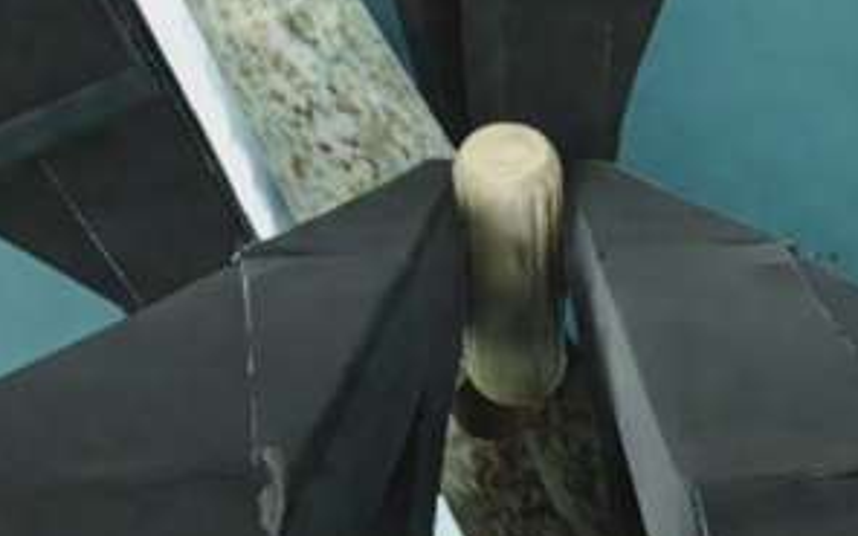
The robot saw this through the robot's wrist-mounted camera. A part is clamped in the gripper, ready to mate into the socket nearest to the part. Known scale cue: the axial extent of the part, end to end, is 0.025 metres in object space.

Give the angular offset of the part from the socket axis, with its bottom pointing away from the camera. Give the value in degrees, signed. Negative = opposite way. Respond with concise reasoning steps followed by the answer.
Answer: If it were straight, the part would be seen about 40° from end-on
It's seen about 43° from end-on
Its back end leans 43 - 40 = 3° farther from the camera, so its bottom points closer to the camera
Answer: -3
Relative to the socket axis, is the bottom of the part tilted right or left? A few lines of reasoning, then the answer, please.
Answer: Bottom at (516, 379)
20 mm back along its center line: (508, 195)
If it were straight, that would be at (471, 211)
The difference has a component of 40.3 px right
At about 13.47 px/mm, that's 40.3 / 13.47 = 3.0 mm
Its back end leans asin(3.0 / 20) = 9° that way, so its bottom points left
Answer: Left
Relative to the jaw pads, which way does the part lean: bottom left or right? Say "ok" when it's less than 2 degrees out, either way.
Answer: ok
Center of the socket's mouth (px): (499, 397)
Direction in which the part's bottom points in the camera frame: [0.01, 0.77, 0.64]
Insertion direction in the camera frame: [0.15, 0.71, 0.69]
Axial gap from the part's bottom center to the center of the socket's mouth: 1.4 mm
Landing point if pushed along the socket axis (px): (519, 390)
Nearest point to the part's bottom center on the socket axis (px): (496, 386)
